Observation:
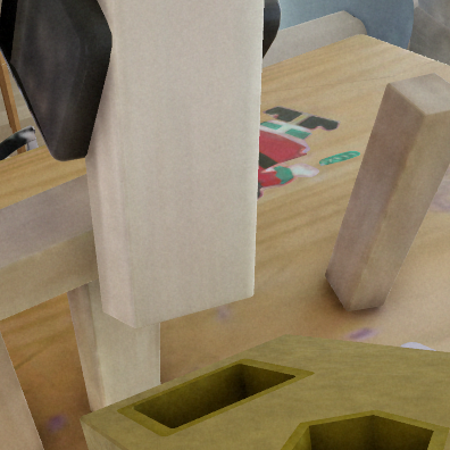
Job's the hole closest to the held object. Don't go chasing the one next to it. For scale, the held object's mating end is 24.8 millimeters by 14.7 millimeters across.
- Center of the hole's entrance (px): [209, 392]
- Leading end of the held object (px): [175, 305]
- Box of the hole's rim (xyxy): [130, 363, 298, 429]
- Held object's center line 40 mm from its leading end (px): [165, 49]
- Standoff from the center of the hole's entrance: 1.8 cm
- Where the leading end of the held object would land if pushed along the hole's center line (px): [192, 390]
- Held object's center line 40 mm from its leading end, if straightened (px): [126, 68]
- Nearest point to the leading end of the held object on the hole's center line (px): [192, 304]
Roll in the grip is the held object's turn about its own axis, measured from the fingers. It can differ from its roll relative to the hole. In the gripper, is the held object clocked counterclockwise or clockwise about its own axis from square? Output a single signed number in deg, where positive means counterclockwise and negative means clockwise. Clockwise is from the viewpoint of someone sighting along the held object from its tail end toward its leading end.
-5
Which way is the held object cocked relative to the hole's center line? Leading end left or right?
Left
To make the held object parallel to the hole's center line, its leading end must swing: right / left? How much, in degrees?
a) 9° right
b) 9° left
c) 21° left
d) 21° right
a
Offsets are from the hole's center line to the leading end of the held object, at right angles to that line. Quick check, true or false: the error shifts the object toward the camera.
False
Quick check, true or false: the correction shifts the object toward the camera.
True
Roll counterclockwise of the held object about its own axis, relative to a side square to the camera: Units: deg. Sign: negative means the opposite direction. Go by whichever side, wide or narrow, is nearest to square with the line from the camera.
31
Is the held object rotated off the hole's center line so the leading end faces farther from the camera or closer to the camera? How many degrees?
Farther, 6°
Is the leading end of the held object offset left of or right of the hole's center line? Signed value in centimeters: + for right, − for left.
-0.3
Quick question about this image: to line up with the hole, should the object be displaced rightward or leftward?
It should be displaced rightward.
